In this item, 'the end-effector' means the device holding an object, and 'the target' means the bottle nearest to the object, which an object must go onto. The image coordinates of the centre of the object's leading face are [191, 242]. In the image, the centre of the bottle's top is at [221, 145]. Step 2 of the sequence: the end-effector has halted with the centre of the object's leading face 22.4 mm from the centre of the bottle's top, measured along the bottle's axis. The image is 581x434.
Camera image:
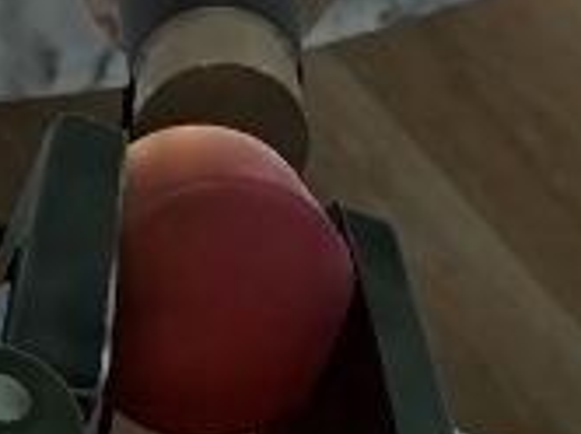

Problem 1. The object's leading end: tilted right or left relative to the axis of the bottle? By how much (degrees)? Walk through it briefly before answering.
Leading end at [191, 242]
10 mm back along its center line: [205, 279]
If it were straight, that would be at [192, 297]
The difference has a component of 13.7 px right
At about 10.67 px/mm, that's 13.7 / 10.67 = 1.3 mm
Its tail end leans asin(1.3 / 10) = 7° that way, so its leading end points left
Final answer: Left, 7 degrees
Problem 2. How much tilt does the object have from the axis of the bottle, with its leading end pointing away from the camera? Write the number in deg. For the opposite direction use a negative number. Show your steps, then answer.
Leading end at [191, 242]
10 mm back along its center line: [205, 279]
If it were straight, that would be at [192, 297]
The difference has a component of 16.0 px closer to the camera
At about 8.99 px/mm, that's 16.0 / 8.99 = 1.8 mm
Its tail end leans asin(1.8 / 10) = 10° that way, so its leading end points farther from the camera
Final answer: 10
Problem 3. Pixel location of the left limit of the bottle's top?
[130, 149]
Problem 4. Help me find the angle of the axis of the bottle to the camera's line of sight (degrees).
26 degrees
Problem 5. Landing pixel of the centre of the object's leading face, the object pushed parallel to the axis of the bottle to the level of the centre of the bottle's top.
[189, 144]
